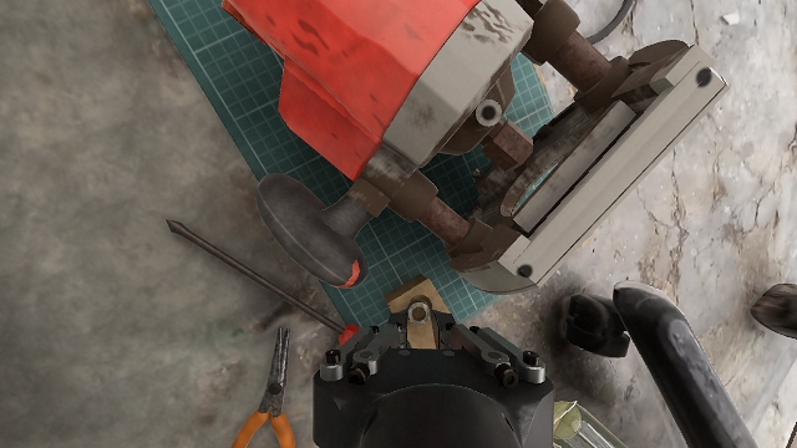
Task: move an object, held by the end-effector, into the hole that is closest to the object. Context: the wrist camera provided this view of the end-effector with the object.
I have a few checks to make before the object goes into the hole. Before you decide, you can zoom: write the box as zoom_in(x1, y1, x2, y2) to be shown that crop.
zoom_in(340, 260, 470, 390)
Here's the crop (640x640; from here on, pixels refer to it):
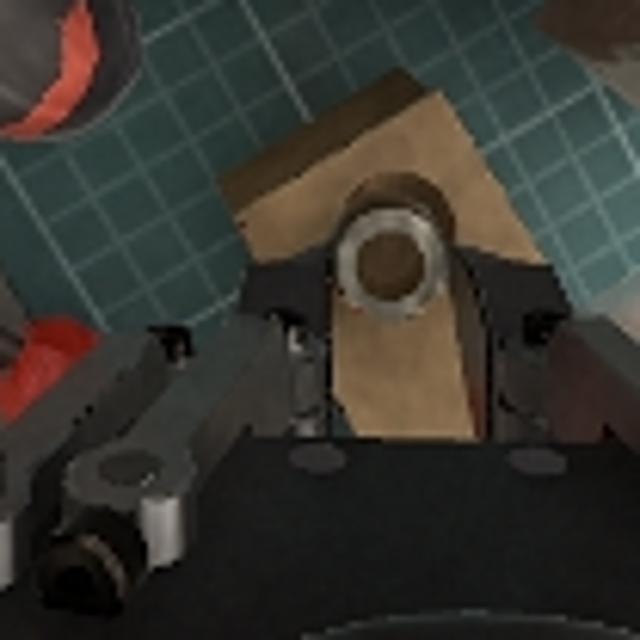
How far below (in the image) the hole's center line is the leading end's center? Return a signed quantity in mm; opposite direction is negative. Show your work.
Leading end at (386, 250), hole at (397, 232)
Gap along the axis ≈ 6.2 mm
Pushed straight in, it lands at (382, 247)
Its miss has a component of 14.7 px down in the image
Scale that way ≈ 6.25 px/mm
Offset = 14.7 / 6.25 = 2.4 mm
Final answer: 2.4
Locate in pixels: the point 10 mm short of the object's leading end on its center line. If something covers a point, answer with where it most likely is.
(389, 262)
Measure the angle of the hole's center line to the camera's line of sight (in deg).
7
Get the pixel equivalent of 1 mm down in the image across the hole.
6.2
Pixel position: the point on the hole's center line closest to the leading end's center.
(401, 235)
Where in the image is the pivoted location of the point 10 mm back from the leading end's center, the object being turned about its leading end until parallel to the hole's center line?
(392, 255)
